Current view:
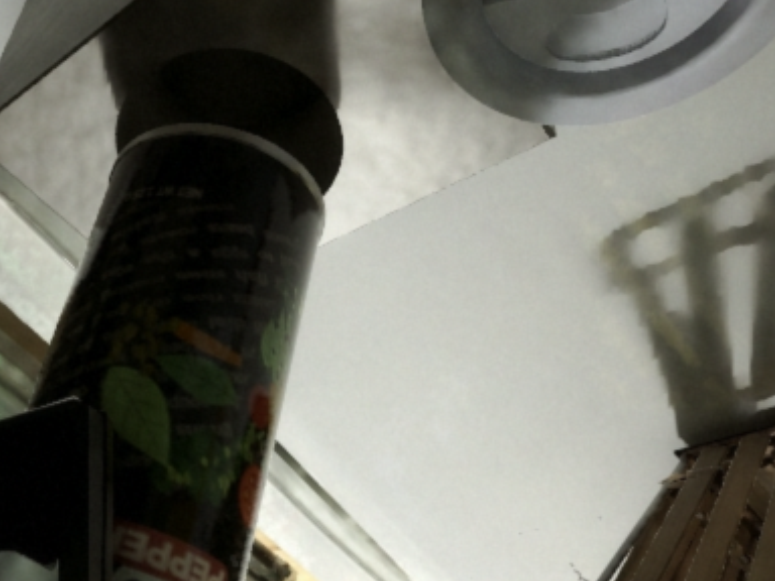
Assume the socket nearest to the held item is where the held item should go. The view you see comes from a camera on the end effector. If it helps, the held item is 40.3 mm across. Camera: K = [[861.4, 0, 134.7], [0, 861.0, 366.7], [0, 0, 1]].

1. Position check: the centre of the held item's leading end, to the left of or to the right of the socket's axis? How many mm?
Left, 0.3 mm
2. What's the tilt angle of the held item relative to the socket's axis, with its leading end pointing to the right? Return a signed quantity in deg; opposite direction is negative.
5
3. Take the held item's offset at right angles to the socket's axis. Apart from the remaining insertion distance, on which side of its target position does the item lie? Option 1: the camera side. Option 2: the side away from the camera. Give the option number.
2
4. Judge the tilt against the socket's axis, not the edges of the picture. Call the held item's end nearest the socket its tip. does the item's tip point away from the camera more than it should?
no
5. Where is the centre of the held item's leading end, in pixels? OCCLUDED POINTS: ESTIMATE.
(216, 202)
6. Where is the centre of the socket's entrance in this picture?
(226, 150)
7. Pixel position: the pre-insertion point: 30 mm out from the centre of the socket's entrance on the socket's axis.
(207, 263)
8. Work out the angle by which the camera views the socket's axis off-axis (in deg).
39°
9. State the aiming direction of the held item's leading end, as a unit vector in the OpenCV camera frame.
[0.27, -0.85, 0.45]
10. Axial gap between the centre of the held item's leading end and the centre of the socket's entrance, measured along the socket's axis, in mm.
12.0 mm
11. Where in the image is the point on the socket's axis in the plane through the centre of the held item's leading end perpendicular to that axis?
(219, 192)
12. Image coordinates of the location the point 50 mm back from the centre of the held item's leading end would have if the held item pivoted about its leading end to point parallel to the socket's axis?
(178, 426)
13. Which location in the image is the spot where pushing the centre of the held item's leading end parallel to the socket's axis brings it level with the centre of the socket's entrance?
(223, 160)
